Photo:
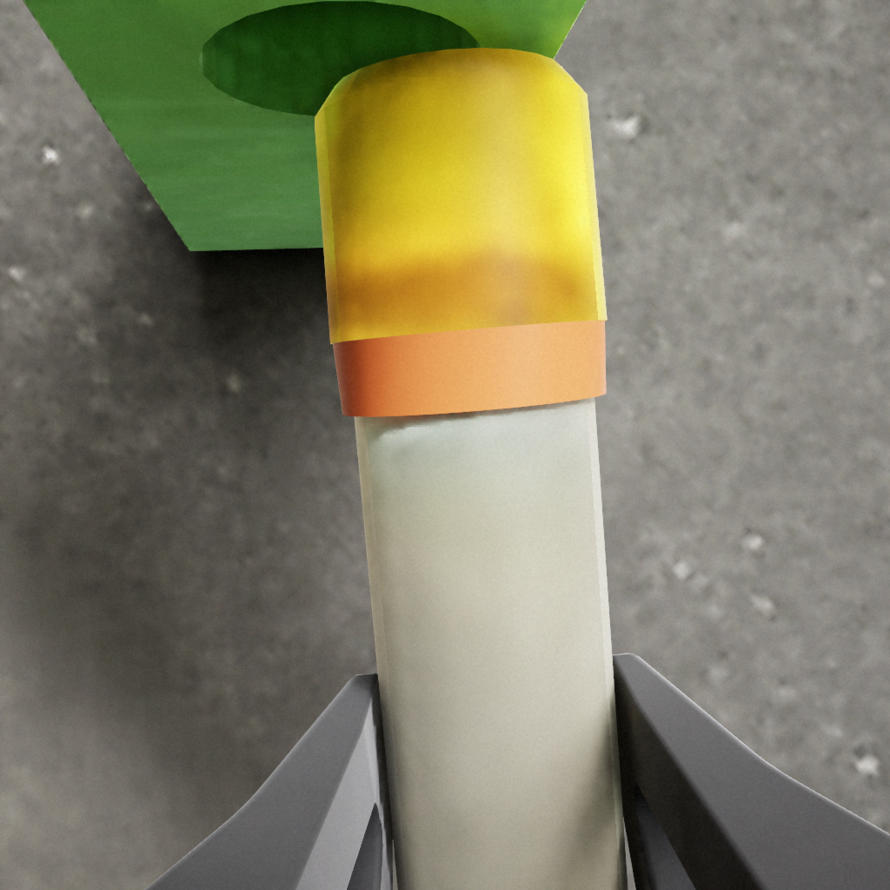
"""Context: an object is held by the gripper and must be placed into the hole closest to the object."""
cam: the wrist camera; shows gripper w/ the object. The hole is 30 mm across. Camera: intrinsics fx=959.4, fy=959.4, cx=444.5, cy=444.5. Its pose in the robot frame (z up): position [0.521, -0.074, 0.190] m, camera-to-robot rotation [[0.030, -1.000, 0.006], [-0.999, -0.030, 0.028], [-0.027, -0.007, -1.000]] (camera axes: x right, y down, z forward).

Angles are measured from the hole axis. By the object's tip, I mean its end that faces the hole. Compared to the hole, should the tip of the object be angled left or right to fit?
Right.
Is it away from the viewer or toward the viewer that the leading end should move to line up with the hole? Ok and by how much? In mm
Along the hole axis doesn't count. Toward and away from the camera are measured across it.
Away, 4.4 mm
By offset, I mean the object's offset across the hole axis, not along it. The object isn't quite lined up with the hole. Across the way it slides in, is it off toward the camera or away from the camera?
toward
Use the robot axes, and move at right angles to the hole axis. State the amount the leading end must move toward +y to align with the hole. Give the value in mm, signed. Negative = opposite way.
11.1
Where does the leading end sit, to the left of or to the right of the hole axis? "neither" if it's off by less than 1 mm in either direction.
Right
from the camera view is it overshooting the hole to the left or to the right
to the right
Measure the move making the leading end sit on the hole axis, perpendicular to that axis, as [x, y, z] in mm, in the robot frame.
[-0.9, 11.1, -3.8]
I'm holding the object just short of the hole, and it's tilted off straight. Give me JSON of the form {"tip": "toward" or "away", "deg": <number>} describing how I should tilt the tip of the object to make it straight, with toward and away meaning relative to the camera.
{"tip": "away", "deg": 6}
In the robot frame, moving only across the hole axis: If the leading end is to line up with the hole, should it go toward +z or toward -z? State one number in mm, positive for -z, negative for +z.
3.8
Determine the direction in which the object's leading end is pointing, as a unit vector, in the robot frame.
[0.99, 0.11, 0.11]
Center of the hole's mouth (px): [343, 67]
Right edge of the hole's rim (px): [483, 61]
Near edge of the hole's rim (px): [331, 0]
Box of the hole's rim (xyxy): [198, 0, 483, 116]
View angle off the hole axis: 68°
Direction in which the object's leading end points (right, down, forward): [-0.08, -0.99, -0.10]
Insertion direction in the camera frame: [-0.05, -1.00, 0.01]
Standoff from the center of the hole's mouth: 4.1 mm
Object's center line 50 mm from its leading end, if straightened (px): [474, 568]
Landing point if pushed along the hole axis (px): [445, 45]
